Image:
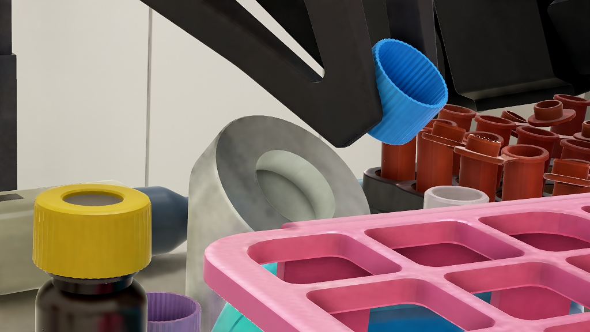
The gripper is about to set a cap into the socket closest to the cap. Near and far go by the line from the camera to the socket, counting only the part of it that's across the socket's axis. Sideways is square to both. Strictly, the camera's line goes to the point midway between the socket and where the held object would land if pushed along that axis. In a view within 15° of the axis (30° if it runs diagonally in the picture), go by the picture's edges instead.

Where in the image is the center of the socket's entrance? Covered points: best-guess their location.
(296, 187)

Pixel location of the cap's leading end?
(375, 111)

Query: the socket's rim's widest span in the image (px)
95

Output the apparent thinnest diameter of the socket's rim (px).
58

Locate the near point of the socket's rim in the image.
(275, 209)

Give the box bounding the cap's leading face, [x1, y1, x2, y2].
[338, 77, 412, 147]

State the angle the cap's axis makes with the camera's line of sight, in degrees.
59

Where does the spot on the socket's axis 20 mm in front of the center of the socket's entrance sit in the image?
(340, 139)

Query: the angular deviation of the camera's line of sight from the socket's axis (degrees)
52

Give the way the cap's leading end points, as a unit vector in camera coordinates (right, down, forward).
[-0.54, 0.60, 0.59]

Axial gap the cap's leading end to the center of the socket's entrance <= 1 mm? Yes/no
no

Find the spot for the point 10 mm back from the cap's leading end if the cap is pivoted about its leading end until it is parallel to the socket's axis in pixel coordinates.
(400, 84)

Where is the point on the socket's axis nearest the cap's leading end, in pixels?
(371, 106)

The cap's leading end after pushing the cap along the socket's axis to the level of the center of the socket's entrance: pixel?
(300, 193)

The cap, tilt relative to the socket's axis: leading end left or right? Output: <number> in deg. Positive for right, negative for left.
0

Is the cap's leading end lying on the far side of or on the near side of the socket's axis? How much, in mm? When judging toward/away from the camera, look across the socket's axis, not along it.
0.5 mm to the near side
